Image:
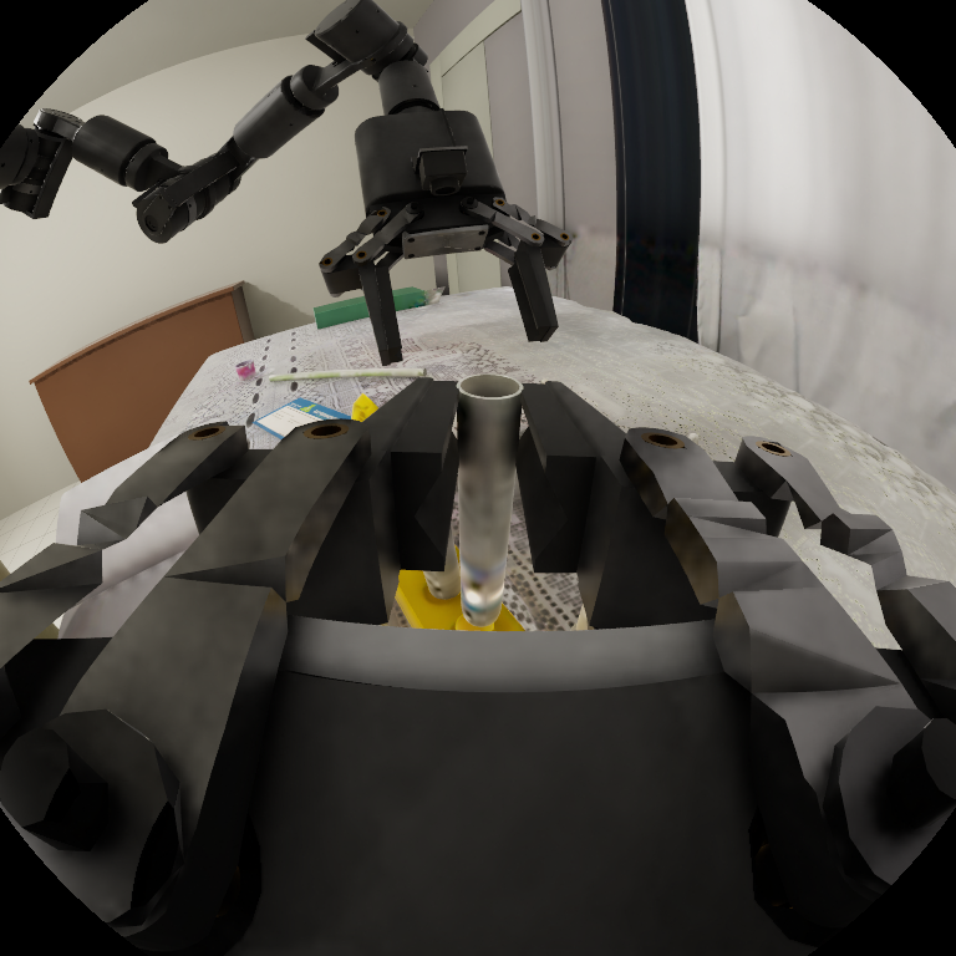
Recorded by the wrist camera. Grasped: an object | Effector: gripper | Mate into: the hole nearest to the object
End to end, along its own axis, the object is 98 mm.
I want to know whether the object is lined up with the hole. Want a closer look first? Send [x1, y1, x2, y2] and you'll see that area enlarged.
[390, 500, 560, 670]
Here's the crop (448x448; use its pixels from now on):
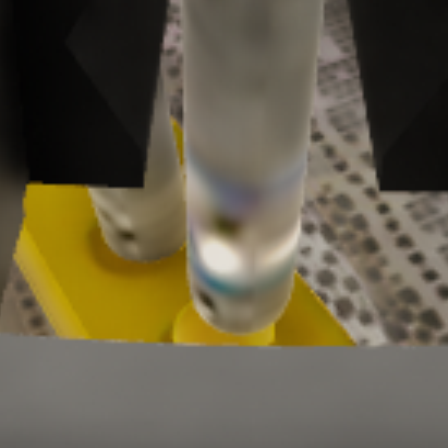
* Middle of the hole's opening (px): (223, 331)
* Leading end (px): (239, 304)
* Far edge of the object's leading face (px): (235, 271)
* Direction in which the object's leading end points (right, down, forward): [-0.02, 0.81, 0.59]
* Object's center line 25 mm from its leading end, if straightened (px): (228, 203)
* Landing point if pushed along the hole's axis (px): (244, 344)
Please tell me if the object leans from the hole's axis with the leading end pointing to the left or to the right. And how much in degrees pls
5° left
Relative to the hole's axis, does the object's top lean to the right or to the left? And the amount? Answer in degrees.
5° right
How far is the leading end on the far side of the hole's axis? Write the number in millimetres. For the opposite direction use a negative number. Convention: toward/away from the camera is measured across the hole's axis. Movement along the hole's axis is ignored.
-3.0
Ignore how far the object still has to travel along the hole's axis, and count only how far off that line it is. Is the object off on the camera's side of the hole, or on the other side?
the camera's side
